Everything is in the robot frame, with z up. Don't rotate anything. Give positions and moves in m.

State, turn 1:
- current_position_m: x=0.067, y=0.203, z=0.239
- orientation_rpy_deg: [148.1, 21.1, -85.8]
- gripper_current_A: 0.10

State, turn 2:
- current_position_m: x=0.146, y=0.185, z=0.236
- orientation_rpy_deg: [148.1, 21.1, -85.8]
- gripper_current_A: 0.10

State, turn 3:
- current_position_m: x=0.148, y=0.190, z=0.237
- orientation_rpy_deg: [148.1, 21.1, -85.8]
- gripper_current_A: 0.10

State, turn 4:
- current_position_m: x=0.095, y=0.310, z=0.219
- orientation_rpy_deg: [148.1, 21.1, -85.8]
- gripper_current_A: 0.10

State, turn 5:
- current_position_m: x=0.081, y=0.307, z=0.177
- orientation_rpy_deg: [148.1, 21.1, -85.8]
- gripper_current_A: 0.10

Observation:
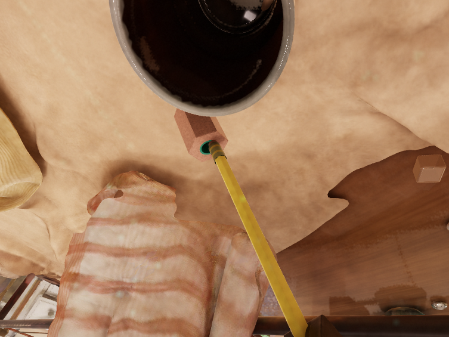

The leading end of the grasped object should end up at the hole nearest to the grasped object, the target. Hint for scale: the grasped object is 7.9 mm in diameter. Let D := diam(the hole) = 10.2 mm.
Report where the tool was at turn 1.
x=0.067, y=0.203, z=0.239
